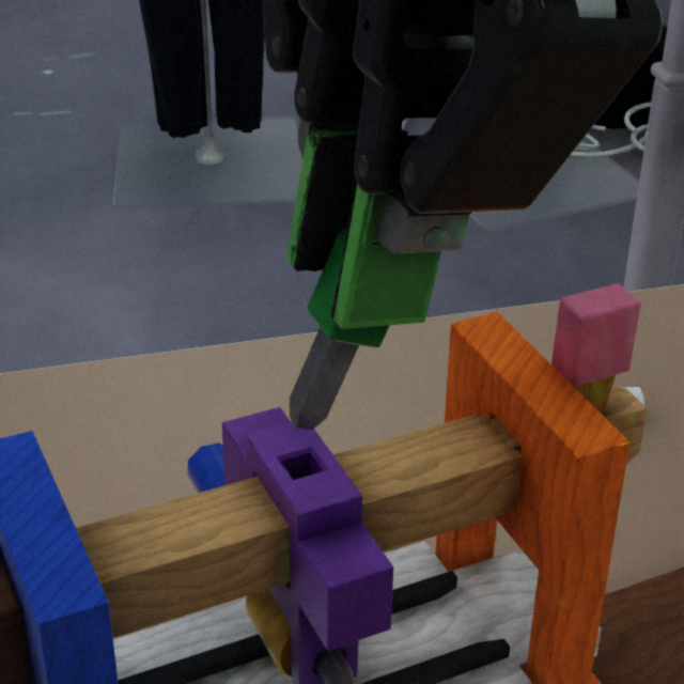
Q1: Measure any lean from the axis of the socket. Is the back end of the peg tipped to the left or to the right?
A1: right
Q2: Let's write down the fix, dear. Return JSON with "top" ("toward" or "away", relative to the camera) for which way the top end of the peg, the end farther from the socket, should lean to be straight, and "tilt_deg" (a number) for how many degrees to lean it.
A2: {"top": "toward", "tilt_deg": 10.0}
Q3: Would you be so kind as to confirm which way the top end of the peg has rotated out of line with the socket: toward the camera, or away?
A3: Away
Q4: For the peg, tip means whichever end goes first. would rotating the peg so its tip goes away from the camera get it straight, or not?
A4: yes
